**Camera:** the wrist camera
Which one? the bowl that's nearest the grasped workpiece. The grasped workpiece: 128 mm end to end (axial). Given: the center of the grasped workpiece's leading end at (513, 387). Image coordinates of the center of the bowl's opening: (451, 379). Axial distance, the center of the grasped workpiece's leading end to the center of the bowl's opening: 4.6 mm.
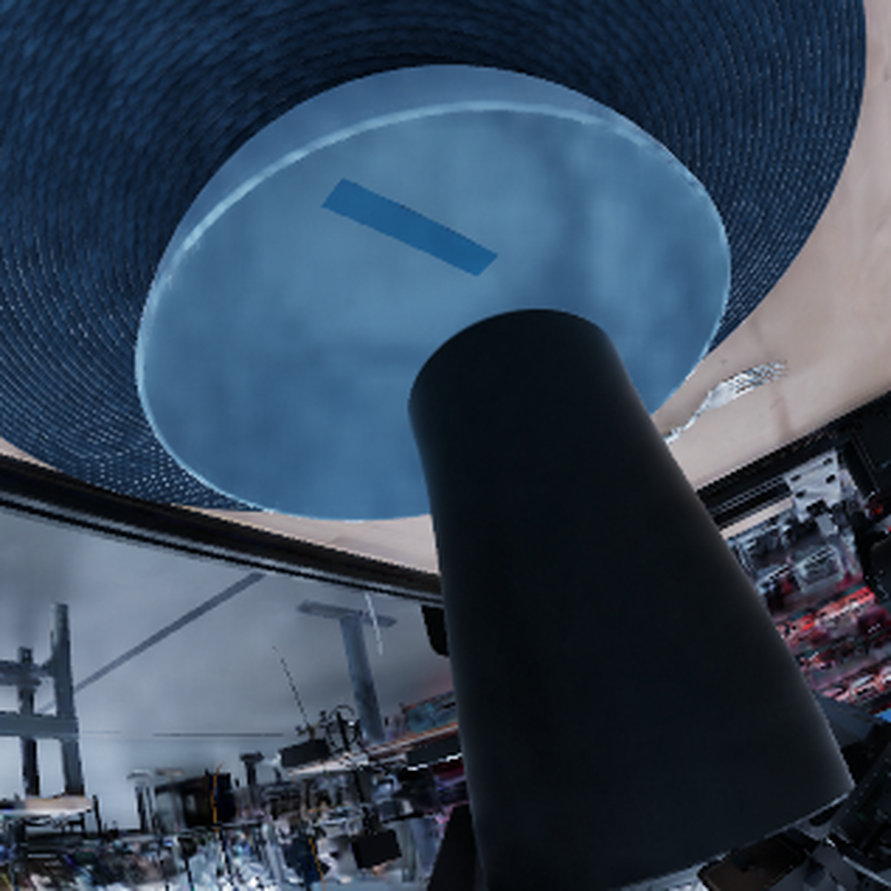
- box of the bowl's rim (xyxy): [143, 111, 725, 519]
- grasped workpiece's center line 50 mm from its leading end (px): (567, 535)
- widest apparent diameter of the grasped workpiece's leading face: 211 px
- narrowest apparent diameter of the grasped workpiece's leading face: 140 px
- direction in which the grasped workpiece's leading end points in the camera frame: [-0.25, -0.81, 0.52]
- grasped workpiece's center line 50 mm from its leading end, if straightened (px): (568, 545)
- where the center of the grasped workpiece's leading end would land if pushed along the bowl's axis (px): (509, 375)
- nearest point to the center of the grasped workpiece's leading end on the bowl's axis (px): (455, 392)
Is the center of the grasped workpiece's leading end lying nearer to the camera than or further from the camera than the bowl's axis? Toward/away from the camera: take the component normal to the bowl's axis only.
further
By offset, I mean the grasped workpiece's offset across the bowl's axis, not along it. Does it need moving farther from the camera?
No.
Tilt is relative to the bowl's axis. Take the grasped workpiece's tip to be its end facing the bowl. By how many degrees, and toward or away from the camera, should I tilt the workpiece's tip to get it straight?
7 degrees, toward the camera.
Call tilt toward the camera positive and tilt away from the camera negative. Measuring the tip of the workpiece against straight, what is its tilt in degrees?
-7°
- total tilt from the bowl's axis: 7°
